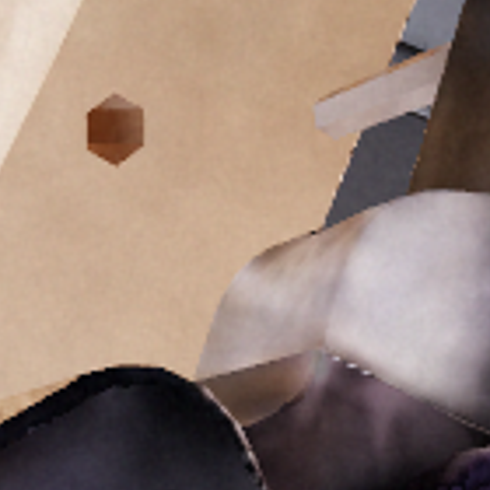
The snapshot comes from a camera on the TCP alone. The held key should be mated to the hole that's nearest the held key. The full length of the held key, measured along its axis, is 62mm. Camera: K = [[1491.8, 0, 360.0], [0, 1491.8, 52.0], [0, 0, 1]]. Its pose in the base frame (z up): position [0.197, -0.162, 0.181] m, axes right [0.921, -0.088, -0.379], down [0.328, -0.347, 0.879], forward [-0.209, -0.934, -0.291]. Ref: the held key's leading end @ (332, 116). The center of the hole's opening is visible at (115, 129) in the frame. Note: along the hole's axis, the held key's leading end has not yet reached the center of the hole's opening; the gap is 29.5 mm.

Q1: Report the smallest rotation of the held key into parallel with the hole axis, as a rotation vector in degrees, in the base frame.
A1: [7, -6, -6]
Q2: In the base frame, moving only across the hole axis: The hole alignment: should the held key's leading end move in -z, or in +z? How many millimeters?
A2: 5 mm +z
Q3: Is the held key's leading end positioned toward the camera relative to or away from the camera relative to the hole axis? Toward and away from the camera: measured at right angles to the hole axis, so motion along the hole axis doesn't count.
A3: Away
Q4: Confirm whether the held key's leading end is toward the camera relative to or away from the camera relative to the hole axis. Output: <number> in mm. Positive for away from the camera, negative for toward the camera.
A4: 9
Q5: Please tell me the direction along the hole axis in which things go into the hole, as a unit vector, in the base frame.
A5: [-0.66, -0.75, 0.00]
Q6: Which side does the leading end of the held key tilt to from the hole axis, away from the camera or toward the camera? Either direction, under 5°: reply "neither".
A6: neither
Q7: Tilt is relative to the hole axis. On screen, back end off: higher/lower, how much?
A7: Higher, 11°
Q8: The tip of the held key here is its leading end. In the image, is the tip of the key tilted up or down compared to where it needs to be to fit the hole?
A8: down
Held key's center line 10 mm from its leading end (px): (389, 93)
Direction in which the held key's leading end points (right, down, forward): [-0.52, 0.23, 0.82]
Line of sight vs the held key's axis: 33°
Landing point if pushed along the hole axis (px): (190, 117)
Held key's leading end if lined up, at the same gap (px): (249, 130)
